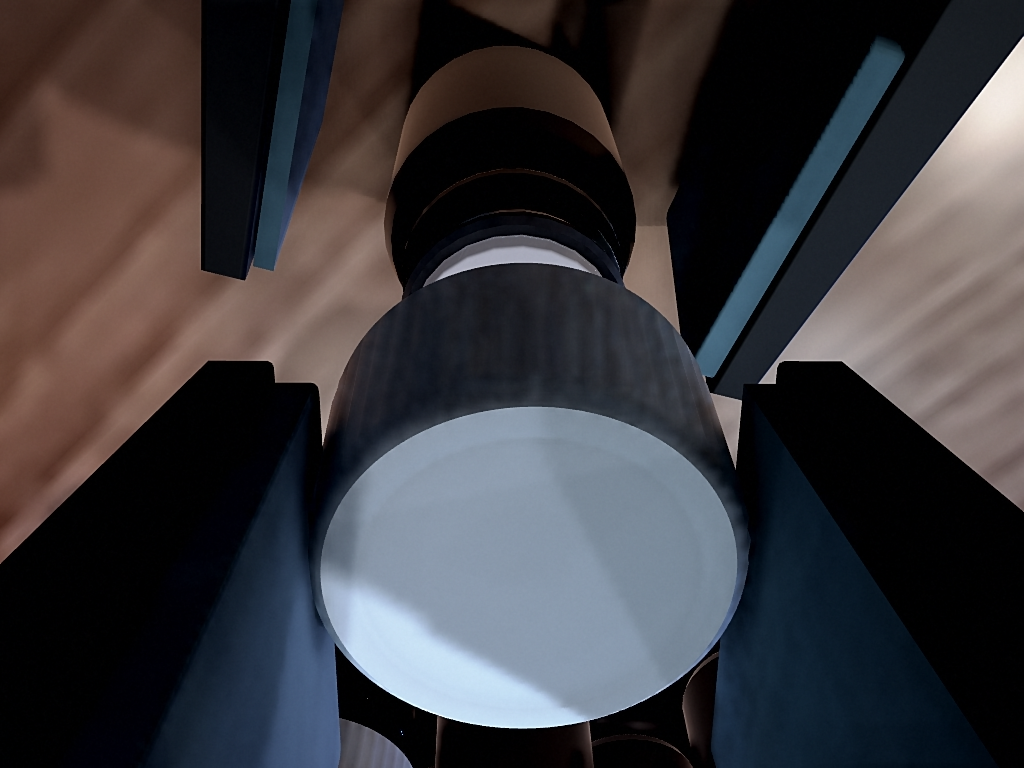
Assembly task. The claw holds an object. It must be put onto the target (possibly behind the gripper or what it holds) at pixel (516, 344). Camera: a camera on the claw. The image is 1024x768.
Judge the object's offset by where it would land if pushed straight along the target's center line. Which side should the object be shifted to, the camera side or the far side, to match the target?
The camera side, 1.6 mm.
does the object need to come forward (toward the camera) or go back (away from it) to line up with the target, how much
forward, 1.6 mm
